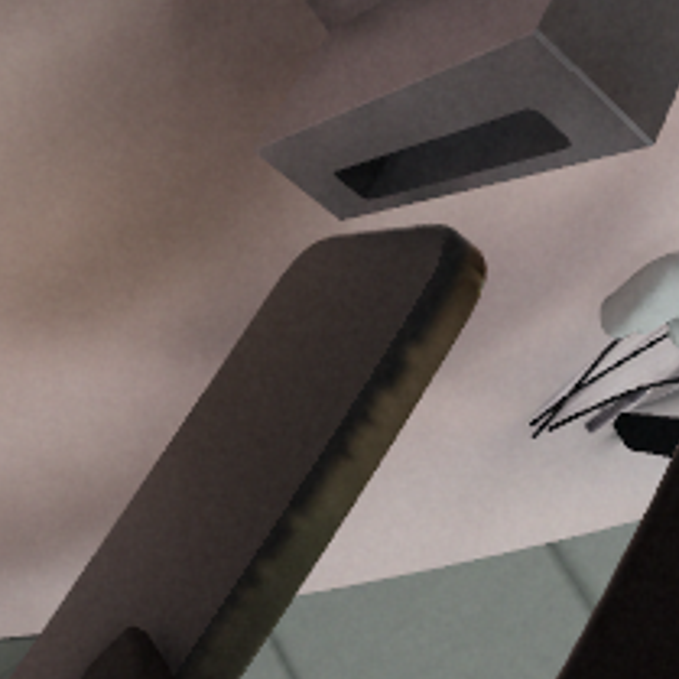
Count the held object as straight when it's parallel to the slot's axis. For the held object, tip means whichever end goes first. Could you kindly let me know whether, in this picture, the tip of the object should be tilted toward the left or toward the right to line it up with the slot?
The tip should be tilted toward the left.

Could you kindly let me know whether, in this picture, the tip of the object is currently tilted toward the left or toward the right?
The tip is tilted toward the right.

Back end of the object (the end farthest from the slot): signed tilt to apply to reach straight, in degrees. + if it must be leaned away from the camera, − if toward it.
-5°

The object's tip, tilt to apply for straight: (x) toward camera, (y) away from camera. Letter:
y

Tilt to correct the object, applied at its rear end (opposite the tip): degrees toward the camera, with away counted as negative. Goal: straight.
5°
